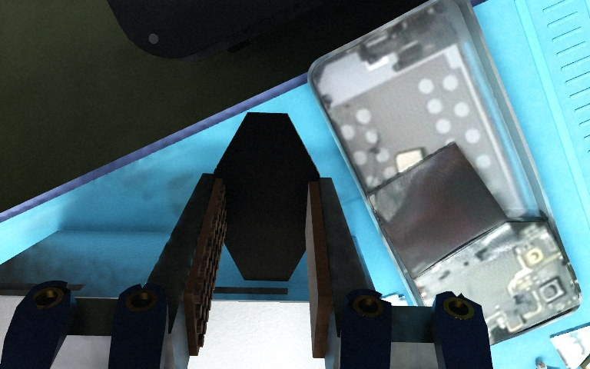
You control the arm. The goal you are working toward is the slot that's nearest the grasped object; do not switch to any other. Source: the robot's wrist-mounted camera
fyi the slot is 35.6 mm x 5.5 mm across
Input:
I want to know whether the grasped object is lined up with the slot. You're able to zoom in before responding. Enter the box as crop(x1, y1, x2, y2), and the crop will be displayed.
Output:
crop(130, 69, 430, 369)
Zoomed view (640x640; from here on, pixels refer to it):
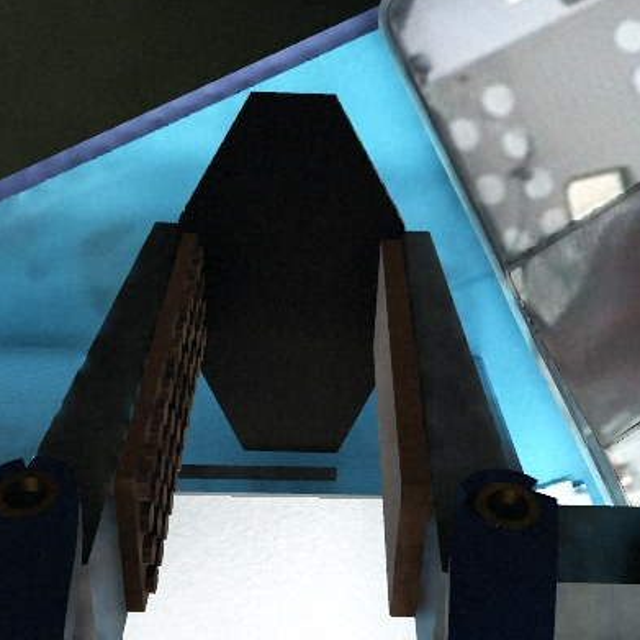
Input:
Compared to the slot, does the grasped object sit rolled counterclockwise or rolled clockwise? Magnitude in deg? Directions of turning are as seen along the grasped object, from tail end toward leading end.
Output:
1.1° counterclockwise
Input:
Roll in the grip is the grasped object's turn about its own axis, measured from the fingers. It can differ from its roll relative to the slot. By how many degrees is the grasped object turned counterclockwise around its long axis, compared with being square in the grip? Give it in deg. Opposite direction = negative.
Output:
-0.9
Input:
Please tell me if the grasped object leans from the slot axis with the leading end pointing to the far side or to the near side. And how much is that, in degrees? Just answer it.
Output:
16.4° to the far side
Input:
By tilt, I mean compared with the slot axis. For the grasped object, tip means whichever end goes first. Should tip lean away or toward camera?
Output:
toward
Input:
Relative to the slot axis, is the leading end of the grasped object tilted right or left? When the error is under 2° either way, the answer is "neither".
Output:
neither
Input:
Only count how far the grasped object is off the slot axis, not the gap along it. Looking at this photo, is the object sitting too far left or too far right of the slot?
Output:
It's sitting too far right.
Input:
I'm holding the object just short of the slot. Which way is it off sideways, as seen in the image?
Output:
Right.
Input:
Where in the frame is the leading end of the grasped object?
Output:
(290, 448)
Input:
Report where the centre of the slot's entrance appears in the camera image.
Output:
(233, 472)
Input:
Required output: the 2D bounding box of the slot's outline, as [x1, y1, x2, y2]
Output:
[127, 463, 337, 481]
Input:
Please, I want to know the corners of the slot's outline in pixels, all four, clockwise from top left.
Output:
(134, 463), (337, 467), (336, 481), (127, 477)
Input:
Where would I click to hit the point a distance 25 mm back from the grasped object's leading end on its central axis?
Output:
(291, 327)
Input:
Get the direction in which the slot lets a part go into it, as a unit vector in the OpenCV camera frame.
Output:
[-0.01, 0.98, 0.21]
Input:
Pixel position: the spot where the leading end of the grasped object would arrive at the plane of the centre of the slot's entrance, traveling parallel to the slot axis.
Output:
(290, 471)
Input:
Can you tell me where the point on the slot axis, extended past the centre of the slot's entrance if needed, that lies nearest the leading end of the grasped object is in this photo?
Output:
(233, 449)
